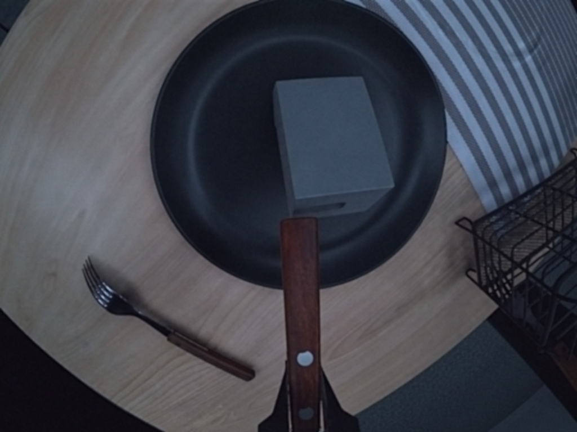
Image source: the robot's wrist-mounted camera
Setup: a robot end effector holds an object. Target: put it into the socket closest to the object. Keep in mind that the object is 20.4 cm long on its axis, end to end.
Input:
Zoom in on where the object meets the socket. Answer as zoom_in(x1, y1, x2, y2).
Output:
zoom_in(170, 180, 380, 390)
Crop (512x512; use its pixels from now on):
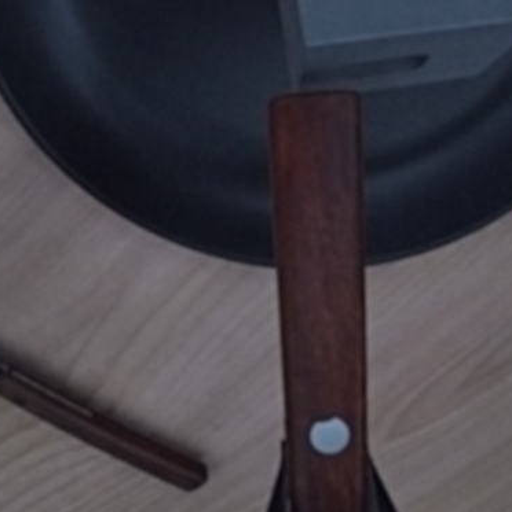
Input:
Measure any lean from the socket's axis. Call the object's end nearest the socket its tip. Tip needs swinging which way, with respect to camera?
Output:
Toward the camera.
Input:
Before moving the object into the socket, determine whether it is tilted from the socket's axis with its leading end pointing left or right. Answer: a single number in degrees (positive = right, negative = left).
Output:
6
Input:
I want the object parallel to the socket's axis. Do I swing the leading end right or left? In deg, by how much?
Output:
6 degrees left
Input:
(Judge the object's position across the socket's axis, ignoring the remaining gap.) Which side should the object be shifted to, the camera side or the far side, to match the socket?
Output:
The far side, 10 mm.
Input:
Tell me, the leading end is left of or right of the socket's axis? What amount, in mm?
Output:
13 mm left
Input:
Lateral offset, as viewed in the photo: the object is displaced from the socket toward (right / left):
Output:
Left
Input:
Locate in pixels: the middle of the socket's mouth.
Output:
(378, 68)
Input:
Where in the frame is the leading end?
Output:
(312, 94)
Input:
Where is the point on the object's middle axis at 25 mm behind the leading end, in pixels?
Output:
(318, 230)
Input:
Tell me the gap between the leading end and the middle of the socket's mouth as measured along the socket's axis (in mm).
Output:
5
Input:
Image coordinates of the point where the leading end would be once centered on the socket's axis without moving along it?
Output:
(382, 93)
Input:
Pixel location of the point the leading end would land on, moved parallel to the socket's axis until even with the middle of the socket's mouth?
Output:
(308, 68)
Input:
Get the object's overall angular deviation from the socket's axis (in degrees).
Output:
6
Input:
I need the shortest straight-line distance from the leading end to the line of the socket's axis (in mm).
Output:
16
